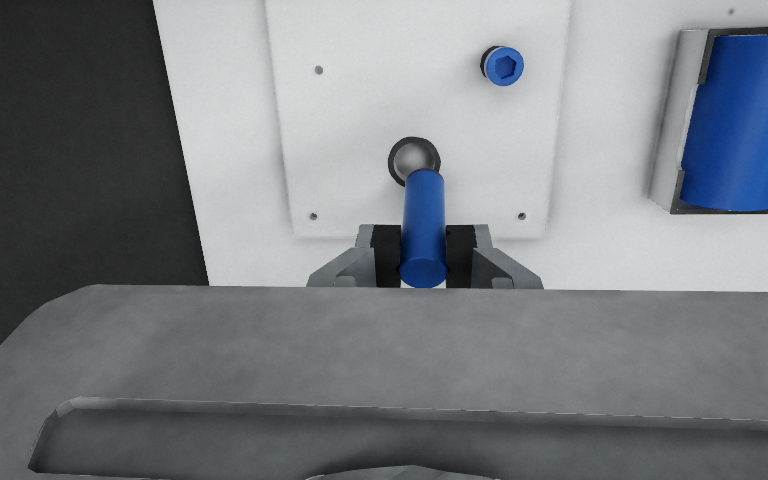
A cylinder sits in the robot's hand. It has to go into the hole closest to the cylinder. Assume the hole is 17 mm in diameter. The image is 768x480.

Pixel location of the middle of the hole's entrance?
(414, 163)

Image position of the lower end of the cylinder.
(424, 183)

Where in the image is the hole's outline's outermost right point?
(435, 163)

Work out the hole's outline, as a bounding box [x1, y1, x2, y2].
[393, 142, 434, 183]

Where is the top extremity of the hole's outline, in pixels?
(414, 142)

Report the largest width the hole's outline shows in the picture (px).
42 px

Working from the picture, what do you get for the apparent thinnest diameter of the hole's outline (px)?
40 px

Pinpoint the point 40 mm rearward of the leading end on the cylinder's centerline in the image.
(423, 252)

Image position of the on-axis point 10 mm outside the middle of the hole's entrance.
(413, 169)

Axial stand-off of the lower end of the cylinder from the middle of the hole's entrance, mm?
Unclear when looking along the axis: roughly 0 to 18 mm. A look from the side would help.

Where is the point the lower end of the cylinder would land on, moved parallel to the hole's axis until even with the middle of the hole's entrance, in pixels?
(424, 180)

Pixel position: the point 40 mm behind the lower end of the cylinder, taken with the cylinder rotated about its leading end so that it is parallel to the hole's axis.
(424, 217)

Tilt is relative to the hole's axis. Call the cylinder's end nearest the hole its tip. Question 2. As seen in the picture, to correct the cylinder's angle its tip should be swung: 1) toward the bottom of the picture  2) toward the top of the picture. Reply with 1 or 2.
1

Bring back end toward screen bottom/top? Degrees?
Toward screen top, 20°

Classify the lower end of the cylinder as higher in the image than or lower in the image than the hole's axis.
Lower

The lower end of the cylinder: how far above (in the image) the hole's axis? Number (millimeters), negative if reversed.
-7.1

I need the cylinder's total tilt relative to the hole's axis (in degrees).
20°
